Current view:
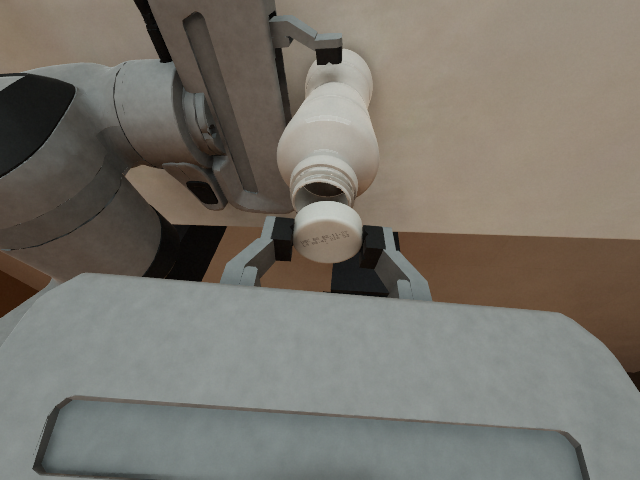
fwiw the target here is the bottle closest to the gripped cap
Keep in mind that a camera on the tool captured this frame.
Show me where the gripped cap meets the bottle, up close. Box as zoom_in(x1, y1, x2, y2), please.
zoom_in(250, 160, 370, 280)
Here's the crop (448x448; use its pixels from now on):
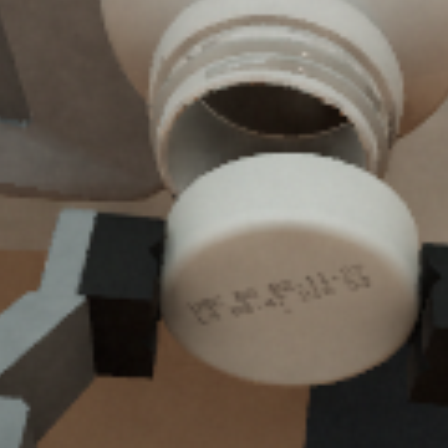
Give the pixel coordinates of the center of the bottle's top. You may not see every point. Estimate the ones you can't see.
[264, 168]
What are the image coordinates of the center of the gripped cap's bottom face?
[290, 249]
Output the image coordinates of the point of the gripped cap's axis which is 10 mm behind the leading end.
[288, 298]
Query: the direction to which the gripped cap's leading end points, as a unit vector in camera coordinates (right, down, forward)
[0.05, -0.75, 0.66]
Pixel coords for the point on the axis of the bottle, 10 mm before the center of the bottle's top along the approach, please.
[257, 215]
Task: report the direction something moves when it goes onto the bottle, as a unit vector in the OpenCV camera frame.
[0.11, -0.76, 0.64]
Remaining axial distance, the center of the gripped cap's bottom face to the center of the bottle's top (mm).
5.9 mm
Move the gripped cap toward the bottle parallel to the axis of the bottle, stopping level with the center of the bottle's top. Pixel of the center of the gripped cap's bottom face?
[293, 221]
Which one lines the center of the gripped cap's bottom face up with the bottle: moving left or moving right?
Left
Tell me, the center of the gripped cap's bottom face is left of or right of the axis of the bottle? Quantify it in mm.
Right, 5.4 mm
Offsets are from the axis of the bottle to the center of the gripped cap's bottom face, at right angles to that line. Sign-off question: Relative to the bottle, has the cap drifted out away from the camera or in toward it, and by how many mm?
Out away from the camera, 10.4 mm
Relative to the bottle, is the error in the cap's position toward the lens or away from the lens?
Away from the lens
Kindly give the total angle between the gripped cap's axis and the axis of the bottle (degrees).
3°
